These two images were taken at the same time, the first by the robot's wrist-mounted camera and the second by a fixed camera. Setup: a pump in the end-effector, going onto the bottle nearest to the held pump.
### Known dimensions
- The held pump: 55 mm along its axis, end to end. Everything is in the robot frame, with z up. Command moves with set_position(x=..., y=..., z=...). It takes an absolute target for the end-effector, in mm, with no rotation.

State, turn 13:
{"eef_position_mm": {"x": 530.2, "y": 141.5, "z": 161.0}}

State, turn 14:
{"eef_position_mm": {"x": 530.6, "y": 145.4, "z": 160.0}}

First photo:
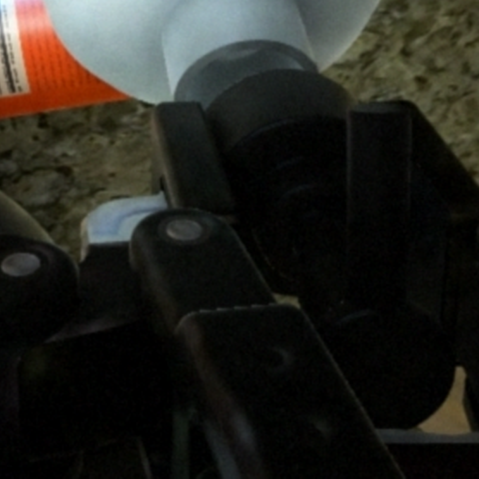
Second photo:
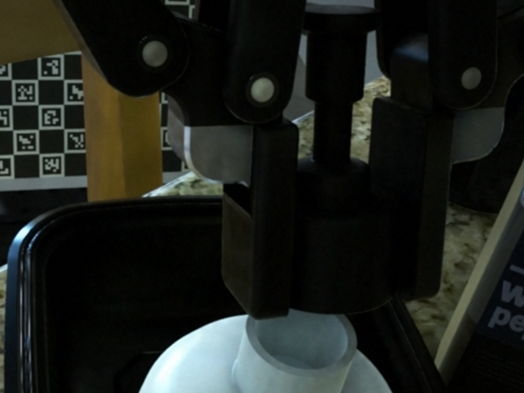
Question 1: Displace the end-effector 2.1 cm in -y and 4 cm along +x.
set_position(x=570.6, y=124.4, z=160.0)

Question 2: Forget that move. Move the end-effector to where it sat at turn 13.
set_position(x=530.2, y=141.5, z=161.0)
